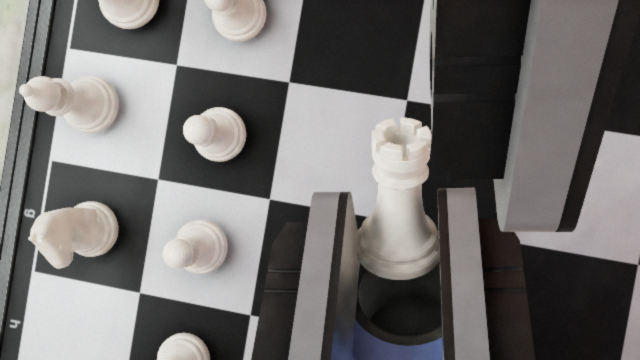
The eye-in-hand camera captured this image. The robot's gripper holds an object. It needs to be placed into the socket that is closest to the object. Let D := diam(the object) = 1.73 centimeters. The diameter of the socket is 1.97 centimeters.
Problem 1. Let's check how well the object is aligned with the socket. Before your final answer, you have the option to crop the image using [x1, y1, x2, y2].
[250, 80, 530, 360]
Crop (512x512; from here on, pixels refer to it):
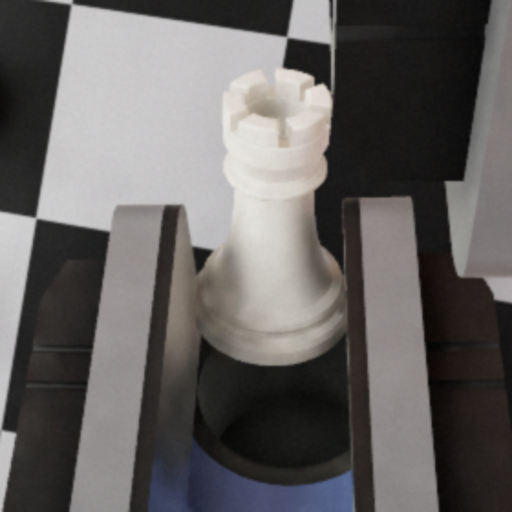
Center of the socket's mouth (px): (288, 388)
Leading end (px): (270, 312)
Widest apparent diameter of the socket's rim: 183 px
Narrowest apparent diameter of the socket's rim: 153 px
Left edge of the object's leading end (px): (192, 312)
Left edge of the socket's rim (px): (197, 392)
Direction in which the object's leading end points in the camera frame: [0.05, 0.78, 0.63]
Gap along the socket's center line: 4.4 mm
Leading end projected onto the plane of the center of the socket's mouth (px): (272, 335)
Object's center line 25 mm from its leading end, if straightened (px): (259, 156)
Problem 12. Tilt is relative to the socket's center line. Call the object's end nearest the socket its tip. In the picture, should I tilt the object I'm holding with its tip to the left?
No
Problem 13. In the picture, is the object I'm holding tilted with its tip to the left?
Yes
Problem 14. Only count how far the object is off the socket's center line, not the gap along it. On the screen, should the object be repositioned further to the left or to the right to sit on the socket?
It should be repositioned further to the right.
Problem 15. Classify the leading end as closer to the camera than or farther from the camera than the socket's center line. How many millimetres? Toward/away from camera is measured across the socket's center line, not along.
Farther, 7.1 mm
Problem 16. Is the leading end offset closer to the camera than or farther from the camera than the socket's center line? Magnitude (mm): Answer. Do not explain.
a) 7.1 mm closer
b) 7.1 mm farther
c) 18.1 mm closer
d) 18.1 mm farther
b
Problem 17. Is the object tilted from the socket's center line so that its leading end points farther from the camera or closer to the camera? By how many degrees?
Closer, 9°
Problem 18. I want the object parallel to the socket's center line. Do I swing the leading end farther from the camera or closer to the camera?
Farther
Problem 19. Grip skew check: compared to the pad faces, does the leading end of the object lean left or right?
Left
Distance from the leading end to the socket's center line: 7.2 mm
